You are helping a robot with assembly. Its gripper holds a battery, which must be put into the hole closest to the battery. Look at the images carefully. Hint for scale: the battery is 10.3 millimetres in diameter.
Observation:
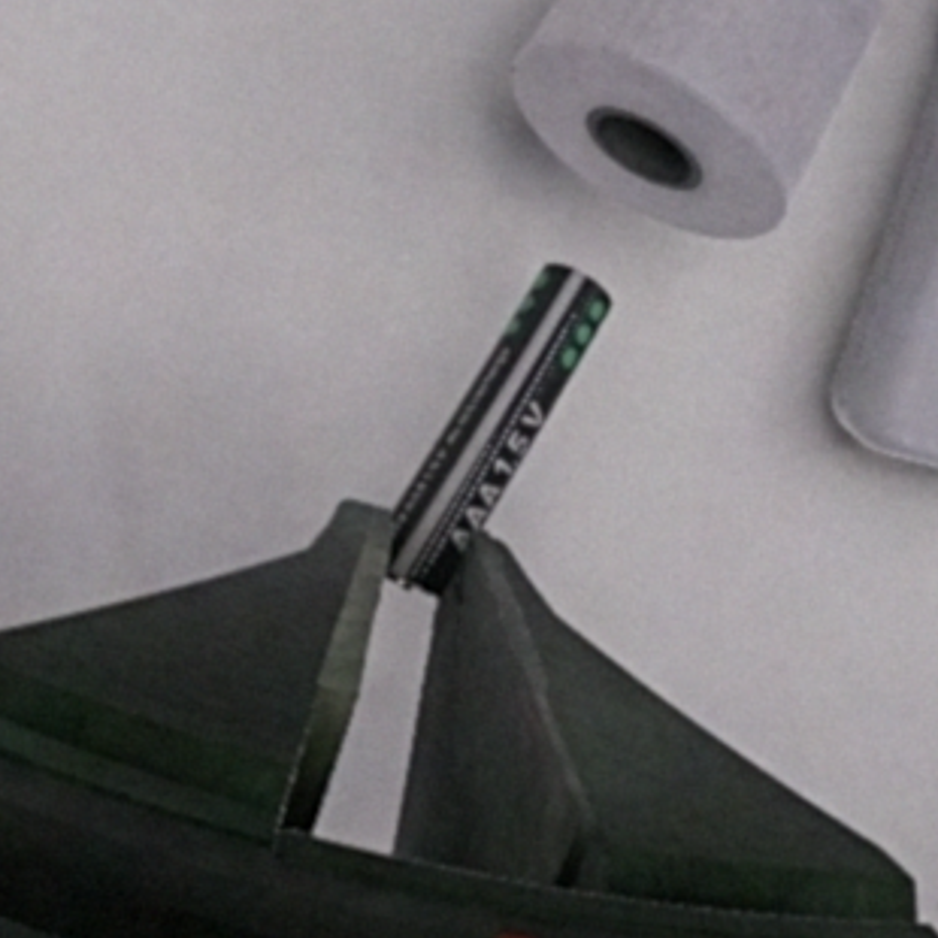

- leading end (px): (579,282)
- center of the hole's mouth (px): (643,149)
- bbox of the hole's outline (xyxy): [595, 114, 692, 183]
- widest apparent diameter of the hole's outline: 111 px
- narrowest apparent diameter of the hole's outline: 46 px
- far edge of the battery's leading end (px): (572,294)
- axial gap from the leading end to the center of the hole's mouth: 18.1 mm
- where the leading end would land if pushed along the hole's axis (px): (646,171)
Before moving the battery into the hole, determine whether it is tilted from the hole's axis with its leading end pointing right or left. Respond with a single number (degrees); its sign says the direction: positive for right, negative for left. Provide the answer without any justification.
-0.8
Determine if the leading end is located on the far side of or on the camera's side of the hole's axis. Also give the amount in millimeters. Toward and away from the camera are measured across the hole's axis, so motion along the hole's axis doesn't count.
5.3 mm to the far side
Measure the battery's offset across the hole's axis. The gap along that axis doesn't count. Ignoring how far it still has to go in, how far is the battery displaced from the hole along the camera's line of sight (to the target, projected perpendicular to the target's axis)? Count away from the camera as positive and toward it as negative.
+5.3 mm
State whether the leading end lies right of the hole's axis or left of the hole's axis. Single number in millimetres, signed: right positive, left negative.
+1.9
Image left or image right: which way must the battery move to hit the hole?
Image left
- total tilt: 3.0°
